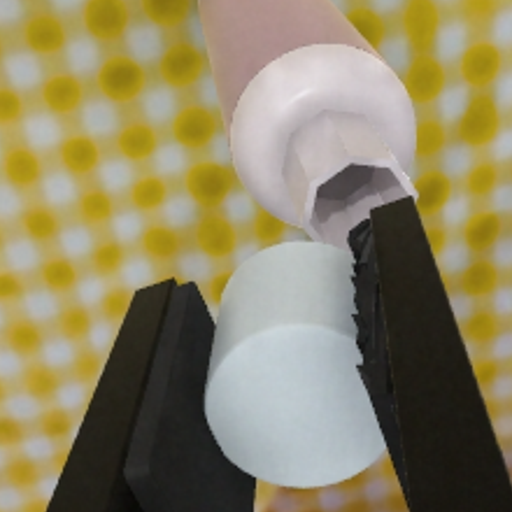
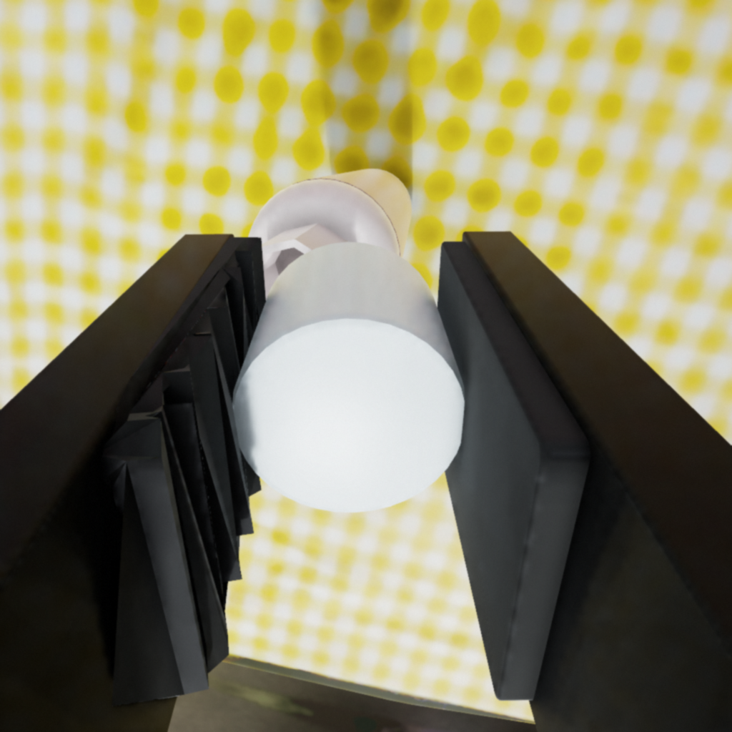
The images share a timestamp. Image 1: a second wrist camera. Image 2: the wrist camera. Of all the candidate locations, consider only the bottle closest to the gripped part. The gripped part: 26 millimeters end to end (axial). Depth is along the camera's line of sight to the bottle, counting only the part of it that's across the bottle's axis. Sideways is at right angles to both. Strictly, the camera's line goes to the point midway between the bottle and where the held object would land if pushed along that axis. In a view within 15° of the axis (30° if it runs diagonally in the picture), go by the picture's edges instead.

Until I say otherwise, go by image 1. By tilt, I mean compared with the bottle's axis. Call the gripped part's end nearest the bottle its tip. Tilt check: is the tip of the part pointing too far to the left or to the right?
right
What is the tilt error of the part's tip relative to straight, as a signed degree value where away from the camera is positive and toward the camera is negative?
+7°
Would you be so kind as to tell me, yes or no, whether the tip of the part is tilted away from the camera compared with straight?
Yes
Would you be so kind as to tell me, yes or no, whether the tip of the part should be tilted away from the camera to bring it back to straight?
No
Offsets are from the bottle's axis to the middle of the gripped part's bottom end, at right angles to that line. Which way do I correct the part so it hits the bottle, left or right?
right
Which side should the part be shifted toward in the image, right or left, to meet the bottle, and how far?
Right, 15 mm
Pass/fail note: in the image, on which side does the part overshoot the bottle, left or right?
Left
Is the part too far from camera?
Yes
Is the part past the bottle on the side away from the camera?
Yes
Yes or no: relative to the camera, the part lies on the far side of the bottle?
Yes
